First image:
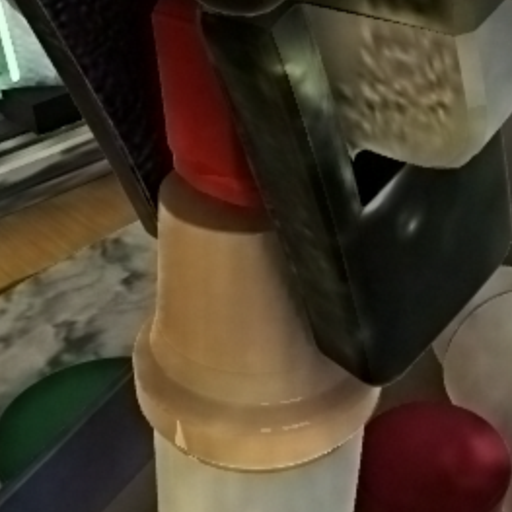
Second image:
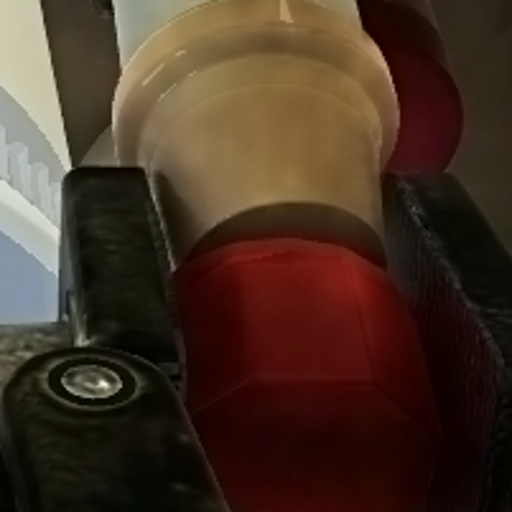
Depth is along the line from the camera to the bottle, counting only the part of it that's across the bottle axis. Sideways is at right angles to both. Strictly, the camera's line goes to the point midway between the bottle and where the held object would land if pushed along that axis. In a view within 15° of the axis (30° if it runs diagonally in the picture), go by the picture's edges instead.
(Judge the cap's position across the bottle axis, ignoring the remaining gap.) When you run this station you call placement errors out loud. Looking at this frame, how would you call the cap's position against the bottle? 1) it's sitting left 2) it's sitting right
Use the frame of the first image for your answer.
2

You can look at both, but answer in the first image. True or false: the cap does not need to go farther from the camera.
True
